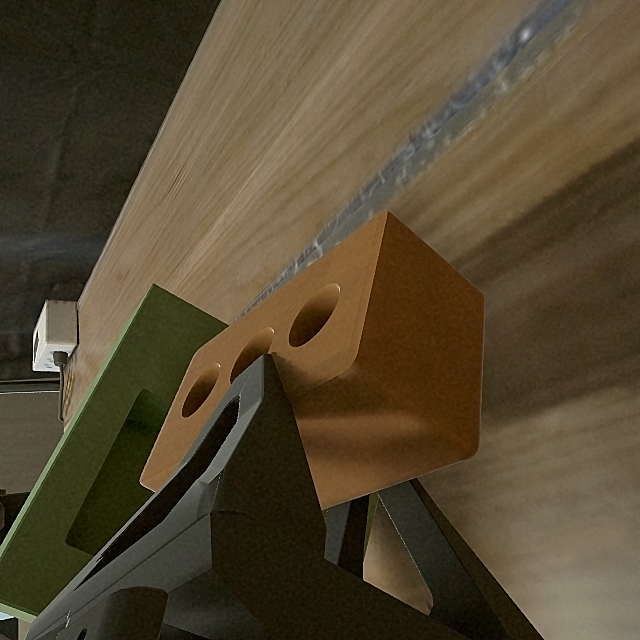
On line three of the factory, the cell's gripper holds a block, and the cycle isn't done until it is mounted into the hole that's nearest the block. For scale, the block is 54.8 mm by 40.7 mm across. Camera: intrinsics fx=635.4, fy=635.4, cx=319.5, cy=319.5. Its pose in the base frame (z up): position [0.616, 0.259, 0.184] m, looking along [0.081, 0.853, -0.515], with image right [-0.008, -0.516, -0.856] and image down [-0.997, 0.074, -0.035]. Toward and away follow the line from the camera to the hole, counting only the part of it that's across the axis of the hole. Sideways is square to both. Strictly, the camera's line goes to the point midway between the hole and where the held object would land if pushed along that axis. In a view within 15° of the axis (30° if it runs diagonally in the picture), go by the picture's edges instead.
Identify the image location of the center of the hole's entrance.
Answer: (163, 486)

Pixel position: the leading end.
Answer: (215, 441)

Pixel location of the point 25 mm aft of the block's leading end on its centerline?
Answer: (256, 419)

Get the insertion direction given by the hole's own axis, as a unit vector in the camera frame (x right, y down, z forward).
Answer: [-0.49, 0.38, 0.79]

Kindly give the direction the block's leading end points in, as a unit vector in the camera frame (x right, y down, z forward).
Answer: [-0.64, 0.41, 0.65]

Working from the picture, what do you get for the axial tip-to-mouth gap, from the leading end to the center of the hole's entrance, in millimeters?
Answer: 24.1 mm

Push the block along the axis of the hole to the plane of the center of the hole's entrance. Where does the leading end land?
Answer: (192, 456)

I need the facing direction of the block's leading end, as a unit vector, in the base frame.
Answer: [-0.36, 0.91, 0.19]

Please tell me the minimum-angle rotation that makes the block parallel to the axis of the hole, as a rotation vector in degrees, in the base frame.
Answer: [-11, -3, -3]

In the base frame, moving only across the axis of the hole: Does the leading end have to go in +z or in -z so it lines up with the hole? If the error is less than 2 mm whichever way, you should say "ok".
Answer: +z

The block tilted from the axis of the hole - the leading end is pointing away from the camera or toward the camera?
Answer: toward

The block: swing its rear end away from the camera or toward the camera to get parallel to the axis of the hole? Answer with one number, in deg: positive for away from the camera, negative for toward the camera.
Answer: -11

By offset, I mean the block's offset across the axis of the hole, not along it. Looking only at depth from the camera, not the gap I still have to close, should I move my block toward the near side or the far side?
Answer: Toward the near side.

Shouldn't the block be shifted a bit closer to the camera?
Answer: Yes

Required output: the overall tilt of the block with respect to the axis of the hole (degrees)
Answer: 12 degrees
